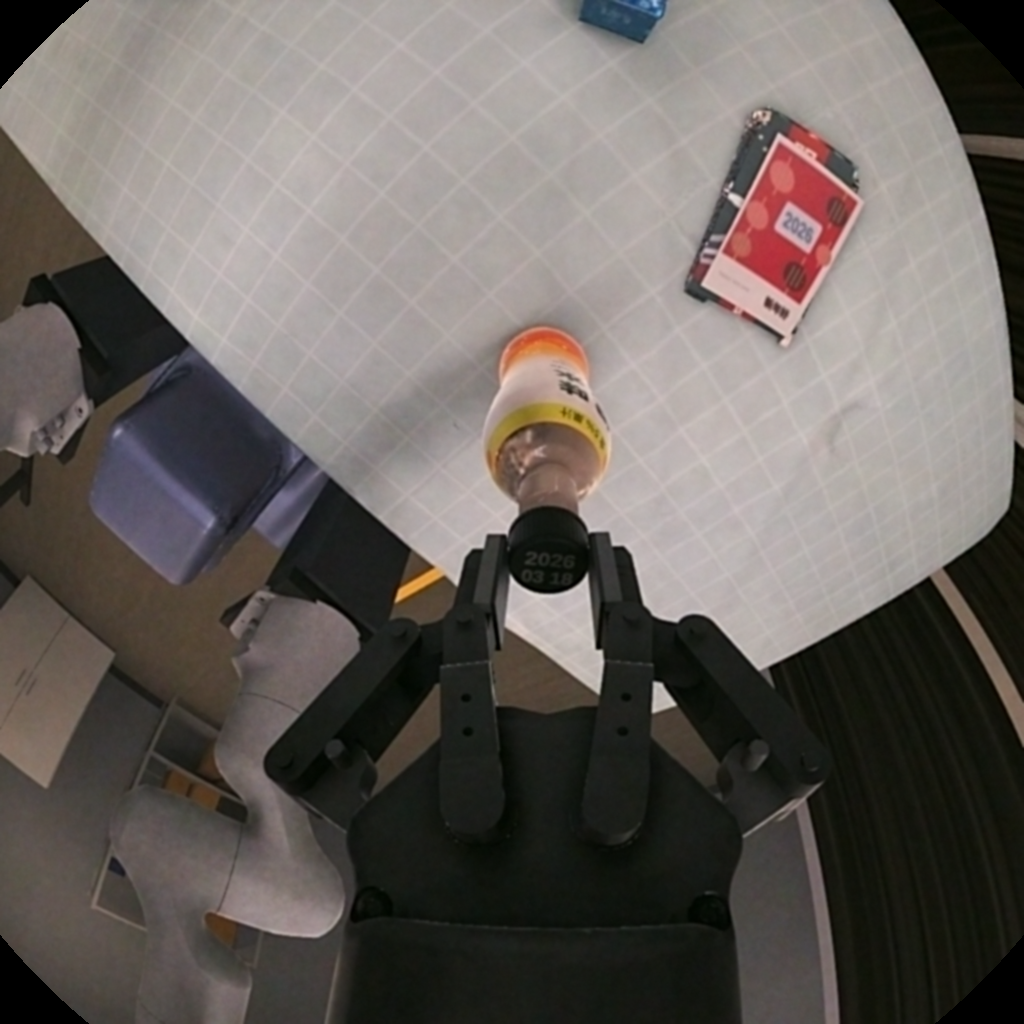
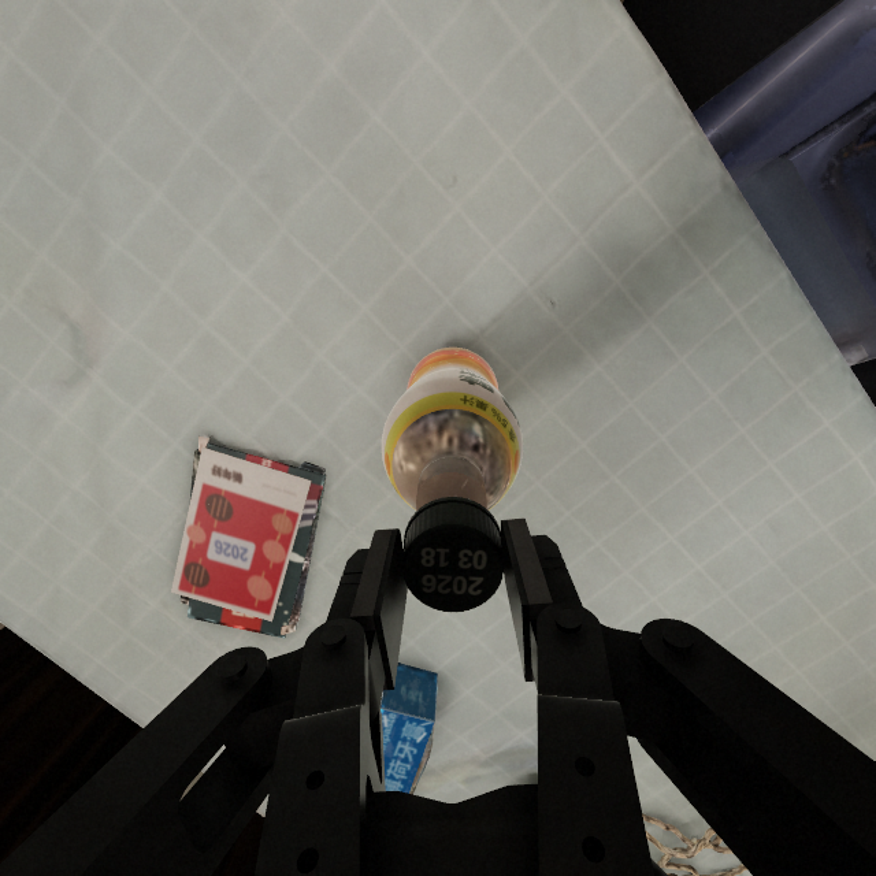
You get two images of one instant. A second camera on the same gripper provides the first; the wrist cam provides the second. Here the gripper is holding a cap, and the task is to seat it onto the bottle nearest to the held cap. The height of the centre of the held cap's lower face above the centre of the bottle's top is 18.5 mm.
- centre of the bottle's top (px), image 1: [548, 514]
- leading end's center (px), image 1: [548, 537]
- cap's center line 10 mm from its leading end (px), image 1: [548, 555]
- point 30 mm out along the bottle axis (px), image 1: [549, 565]
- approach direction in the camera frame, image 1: [0.05, -0.60, 0.79]
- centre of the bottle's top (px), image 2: [451, 505]
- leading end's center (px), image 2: [452, 540]
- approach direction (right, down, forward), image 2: [0.03, -0.30, 0.95]
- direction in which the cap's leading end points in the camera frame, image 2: [0.03, -0.31, 0.95]
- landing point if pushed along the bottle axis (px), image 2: [452, 513]
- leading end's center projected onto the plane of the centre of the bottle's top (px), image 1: [548, 508]
